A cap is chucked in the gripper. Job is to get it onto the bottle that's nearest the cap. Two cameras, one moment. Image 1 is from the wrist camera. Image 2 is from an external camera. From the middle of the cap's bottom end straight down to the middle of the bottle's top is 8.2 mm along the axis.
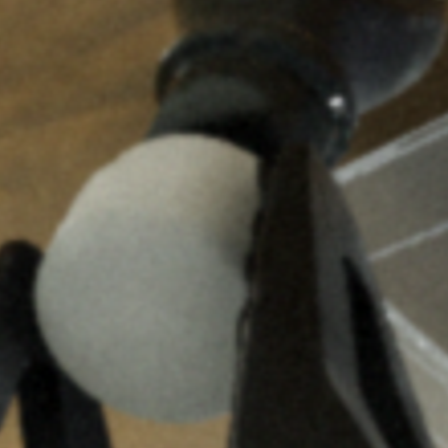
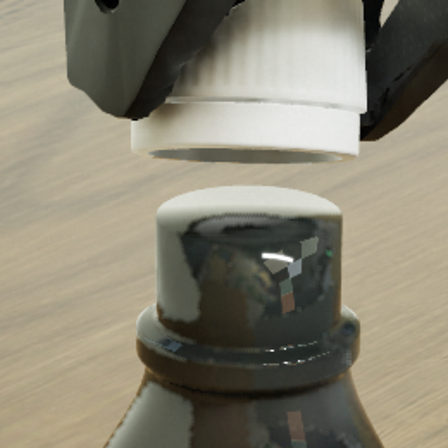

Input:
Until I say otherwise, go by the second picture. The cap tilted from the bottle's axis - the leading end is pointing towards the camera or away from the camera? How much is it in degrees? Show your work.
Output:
If it were straight, the cap would be seen about 72° from end-on
It's seen about 94° from end-on
Its back end leans 94 - 72 = 22° away from the camera, so its leading end points towards the camera
Answer: Towards, 22 degrees
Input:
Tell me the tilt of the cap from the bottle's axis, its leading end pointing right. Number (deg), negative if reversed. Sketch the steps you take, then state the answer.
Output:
Leading end at (244, 156)
10 mm back along its center line: (246, 77)
If it were straight, that would be at (245, 81)
The difference has a component of 1.6 px right
At about 7.89 px/mm, that's 1.6 / 7.89 = 0.2 mm
Its back end leans asin(0.2 / 10) = 1° that way, so its leading end points left
Answer: -1
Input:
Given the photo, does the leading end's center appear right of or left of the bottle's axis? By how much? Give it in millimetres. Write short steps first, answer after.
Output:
Leading end at (244, 156), bottle at (249, 215)
Gap along the axis ≈ 8.2 mm
Pushed straight on, it lands at (244, 217)
Its miss has a component of 4.7 px left
Scale that way ≈ 7.8 px/mm
Offset = 4.7 / 7.8 = 0.6 mm
Answer: Left, 0.6 mm
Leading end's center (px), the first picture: (196, 237)
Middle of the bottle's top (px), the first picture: (220, 188)
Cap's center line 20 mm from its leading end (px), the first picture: (156, 321)
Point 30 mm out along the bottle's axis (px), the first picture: (144, 375)
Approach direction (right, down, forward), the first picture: [0.35, -0.75, 0.56]
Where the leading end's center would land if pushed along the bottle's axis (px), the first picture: (215, 190)
